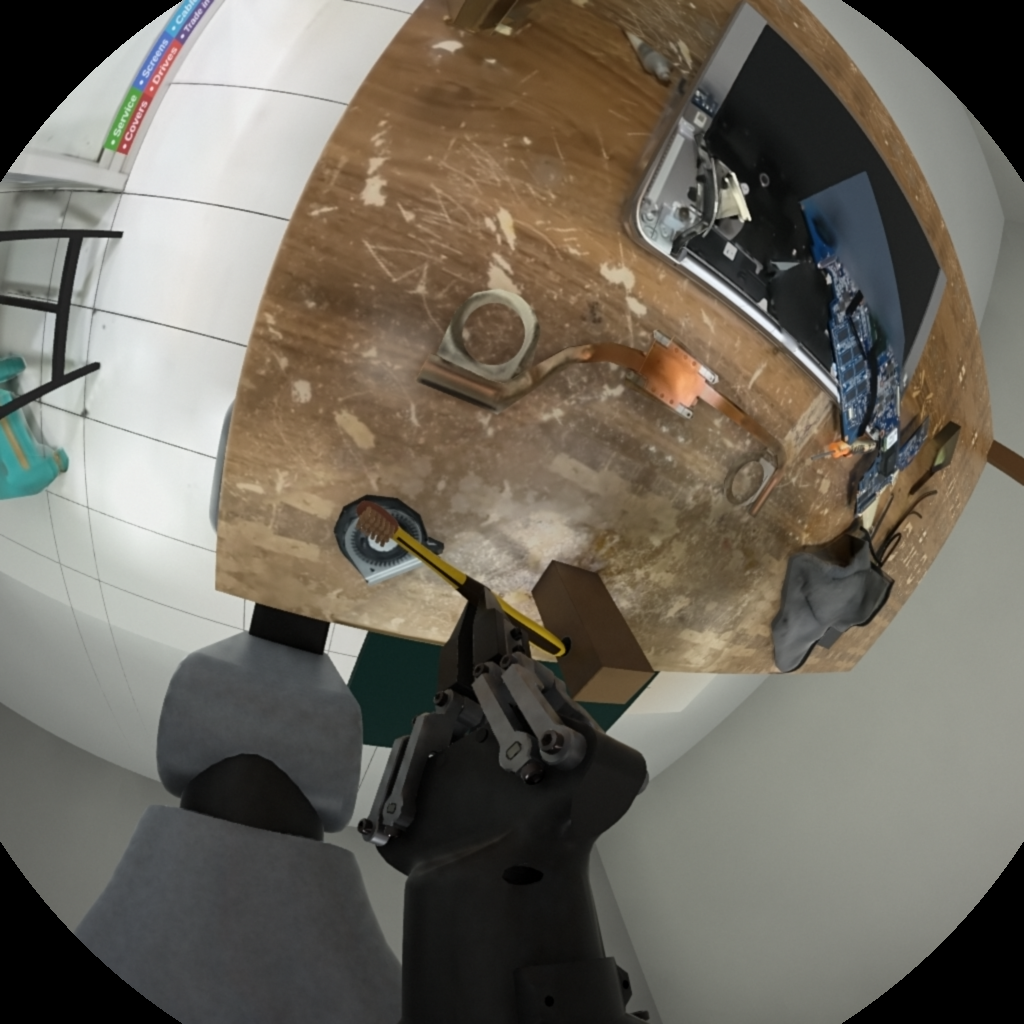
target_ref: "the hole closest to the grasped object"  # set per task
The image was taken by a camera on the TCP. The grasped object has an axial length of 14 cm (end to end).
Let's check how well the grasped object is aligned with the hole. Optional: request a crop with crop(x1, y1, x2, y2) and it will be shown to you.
crop(510, 590, 620, 700)
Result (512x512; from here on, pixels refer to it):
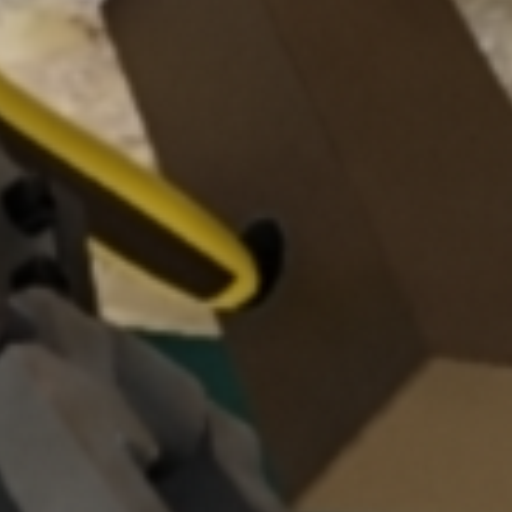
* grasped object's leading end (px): (243, 292)
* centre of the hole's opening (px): (255, 264)
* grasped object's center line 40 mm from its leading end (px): (28, 146)
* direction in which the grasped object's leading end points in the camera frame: [0.67, 0.60, 0.44]
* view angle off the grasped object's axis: 47°
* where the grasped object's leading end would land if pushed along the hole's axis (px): (265, 295)
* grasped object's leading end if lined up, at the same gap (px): (233, 260)

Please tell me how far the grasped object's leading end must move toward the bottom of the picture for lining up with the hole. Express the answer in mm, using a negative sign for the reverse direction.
-3.7

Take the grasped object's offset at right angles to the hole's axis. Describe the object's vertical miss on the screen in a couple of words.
Too far down

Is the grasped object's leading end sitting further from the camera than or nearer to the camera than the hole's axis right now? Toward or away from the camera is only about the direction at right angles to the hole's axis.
nearer

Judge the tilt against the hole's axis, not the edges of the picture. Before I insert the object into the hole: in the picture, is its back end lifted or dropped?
Lifted

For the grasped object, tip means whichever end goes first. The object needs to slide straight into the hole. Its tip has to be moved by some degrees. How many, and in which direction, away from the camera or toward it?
10 degrees, toward the camera.

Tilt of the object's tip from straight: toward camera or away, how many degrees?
Away, 10°
